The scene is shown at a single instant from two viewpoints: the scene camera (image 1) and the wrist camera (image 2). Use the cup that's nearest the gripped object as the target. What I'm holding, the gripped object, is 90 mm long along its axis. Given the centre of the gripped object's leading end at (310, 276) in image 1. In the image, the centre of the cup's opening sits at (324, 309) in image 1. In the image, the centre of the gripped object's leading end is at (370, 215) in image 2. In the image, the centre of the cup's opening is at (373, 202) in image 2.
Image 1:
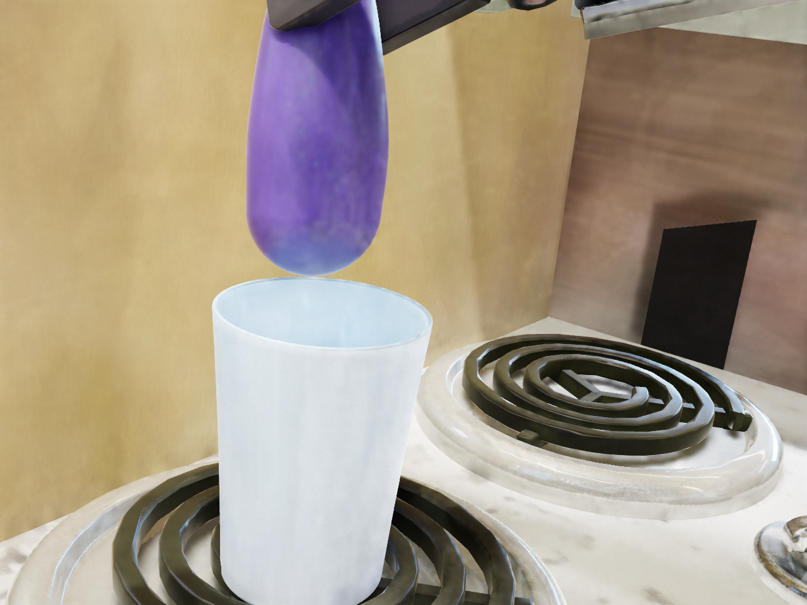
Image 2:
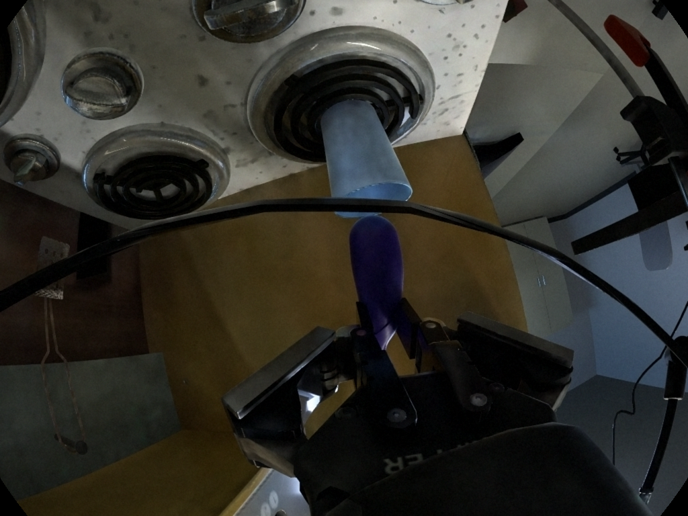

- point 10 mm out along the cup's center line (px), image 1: (327, 266)
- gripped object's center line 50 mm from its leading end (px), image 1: (317, 50)
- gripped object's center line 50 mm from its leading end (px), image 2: (380, 296)
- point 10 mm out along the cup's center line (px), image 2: (377, 217)
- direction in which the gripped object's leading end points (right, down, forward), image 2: [-0.12, -0.99, 0.03]
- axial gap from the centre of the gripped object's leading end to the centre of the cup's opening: 5 mm
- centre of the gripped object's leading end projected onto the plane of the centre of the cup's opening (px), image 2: (368, 208)
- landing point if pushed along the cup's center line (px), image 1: (308, 297)

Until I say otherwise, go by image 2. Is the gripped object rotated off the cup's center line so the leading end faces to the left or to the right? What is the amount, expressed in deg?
right, 7°

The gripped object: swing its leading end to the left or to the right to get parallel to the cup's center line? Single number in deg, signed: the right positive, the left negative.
-7

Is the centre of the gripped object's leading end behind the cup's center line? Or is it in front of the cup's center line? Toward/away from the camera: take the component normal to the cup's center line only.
behind

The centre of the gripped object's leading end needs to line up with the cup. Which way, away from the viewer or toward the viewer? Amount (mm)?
toward, 8 mm

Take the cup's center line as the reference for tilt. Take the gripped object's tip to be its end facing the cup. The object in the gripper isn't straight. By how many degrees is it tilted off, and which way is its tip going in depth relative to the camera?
9°, tip toward the camera

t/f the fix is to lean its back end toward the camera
true

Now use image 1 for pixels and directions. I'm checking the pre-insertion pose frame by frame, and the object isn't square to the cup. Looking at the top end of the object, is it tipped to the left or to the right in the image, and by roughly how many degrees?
To the left, about 3°
